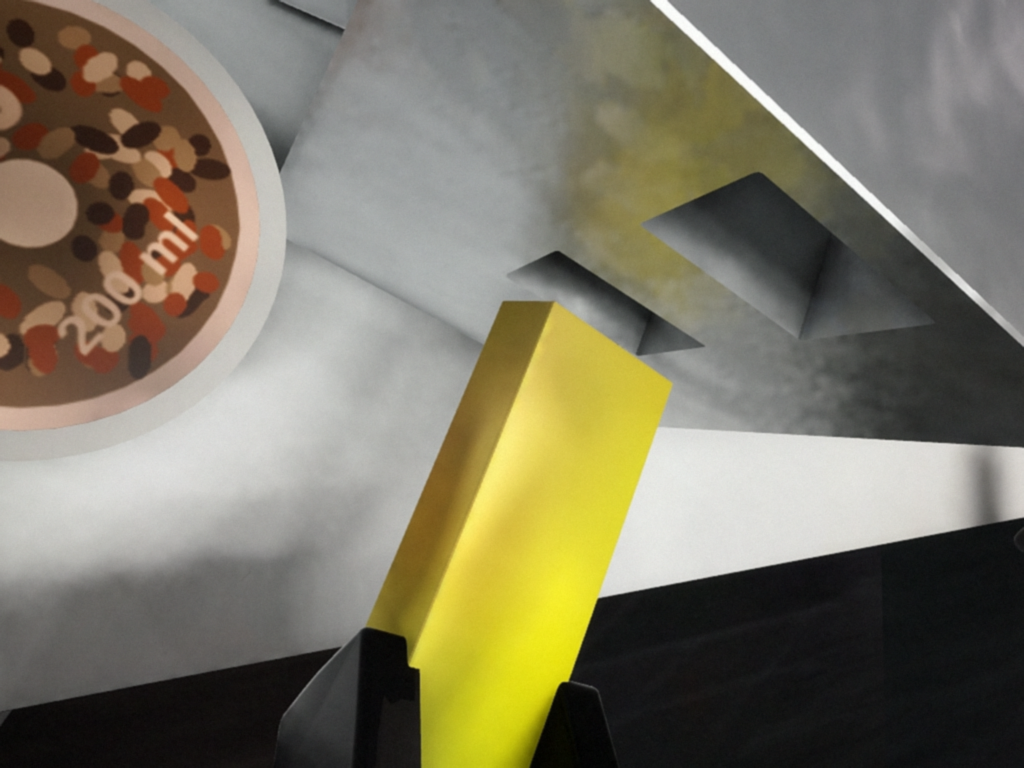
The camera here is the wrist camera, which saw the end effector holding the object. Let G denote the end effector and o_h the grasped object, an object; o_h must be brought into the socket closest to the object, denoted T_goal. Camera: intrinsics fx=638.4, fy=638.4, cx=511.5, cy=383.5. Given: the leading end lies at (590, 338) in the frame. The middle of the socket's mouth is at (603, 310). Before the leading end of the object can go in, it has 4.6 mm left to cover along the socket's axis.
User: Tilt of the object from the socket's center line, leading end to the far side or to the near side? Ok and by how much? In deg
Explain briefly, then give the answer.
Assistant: If it were straight, the object would be seen about 71° from end-on
It's seen about 73° from end-on
Its rear end leans 73 - 71 = 2° to the far side, so its leading end points to the near side
Answer: 2° to the near side
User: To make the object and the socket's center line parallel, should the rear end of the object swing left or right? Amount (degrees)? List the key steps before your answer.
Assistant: Leading end at (590, 338)
50 mm back along its center line: (450, 691)
If it were straight, that would be at (455, 697)
The difference has a component of 6.6 px left
At about 7.99 px/mm, that's 6.6 / 7.99 = 0.8 mm
Its rear end leans asin(0.8 / 50) = 1° that way, so its leading end points right
Answer: 1° right
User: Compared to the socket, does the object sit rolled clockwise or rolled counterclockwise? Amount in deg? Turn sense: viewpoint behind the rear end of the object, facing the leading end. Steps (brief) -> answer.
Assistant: Across its leading end, its midline runs from (526, 295) to (645, 375)
Matched to the socket, that would run from (518, 296) to (654, 375)
So it's rolled about 9° clockwise
Answer: 9° clockwise
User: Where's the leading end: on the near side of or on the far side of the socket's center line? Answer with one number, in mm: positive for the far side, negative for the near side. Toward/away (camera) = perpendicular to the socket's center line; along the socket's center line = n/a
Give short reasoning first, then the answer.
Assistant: Leading end at (590, 338), socket at (603, 310)
Gap along the axis ≈ 4.6 mm
Pushed straight in, it lands at (601, 309)
Its miss has a component of 0.1 px to the near side
Scale that way ≈ 2.58 px/mm
Offset = 0.1 / 2.58 = 0.0 mm
Answer: 0.0
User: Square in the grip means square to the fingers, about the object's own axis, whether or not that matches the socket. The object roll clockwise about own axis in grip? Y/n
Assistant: yes
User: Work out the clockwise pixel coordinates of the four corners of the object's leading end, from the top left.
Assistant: (498, 297), (558, 293), (679, 378), (614, 372)
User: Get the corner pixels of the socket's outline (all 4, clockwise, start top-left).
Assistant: (499, 273), (558, 250), (709, 348), (636, 355)
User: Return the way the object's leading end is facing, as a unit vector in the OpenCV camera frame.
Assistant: [0.38, -0.91, 0.18]
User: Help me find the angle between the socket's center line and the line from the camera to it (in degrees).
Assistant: 69
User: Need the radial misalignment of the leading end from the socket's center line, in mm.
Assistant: 0.3
